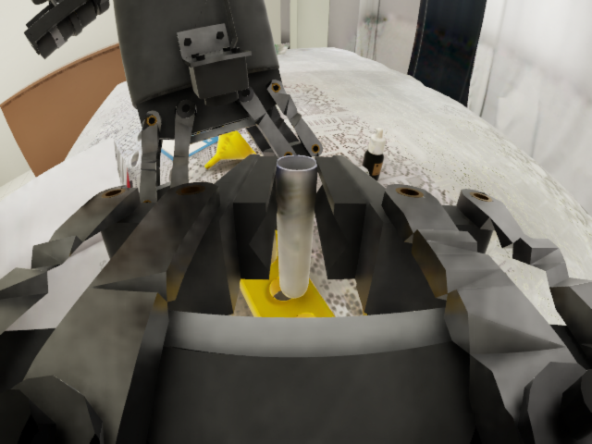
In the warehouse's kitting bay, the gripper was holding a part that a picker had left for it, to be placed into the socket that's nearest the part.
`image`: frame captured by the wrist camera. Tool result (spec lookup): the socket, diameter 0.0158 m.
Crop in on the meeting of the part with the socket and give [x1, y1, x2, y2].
[250, 210, 380, 340]
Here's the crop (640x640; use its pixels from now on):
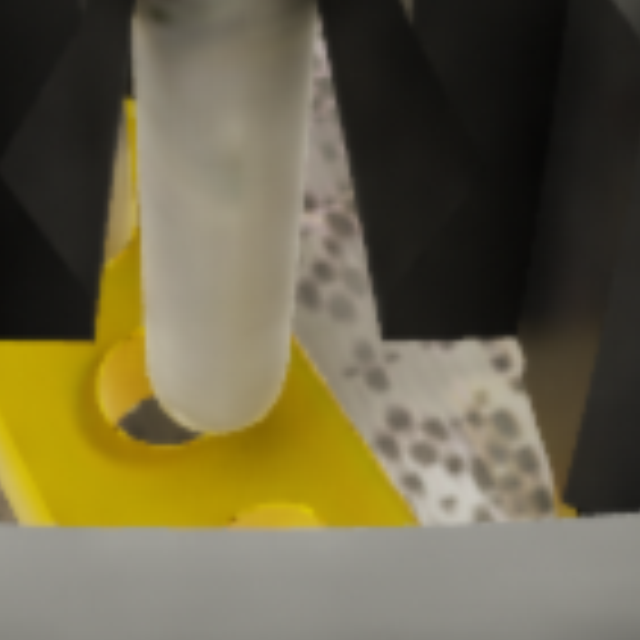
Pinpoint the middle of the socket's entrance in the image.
[166, 384]
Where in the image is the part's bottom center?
[216, 396]
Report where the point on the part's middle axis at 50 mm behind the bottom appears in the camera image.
[224, 36]
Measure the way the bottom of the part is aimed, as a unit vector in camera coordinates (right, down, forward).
[-0.02, 0.82, 0.58]
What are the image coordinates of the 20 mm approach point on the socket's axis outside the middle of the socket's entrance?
[160, 299]
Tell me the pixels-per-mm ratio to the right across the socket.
8.3
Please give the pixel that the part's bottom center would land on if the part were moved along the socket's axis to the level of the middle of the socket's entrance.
[216, 414]
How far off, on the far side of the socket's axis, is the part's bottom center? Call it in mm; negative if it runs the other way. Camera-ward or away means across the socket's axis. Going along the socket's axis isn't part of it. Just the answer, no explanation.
-4
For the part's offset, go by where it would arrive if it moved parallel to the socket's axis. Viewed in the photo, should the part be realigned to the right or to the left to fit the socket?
Left
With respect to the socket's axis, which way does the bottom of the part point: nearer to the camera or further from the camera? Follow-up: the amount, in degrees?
Nearer, 12.6°
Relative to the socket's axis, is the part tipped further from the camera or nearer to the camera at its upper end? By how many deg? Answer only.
Further, 12.6°
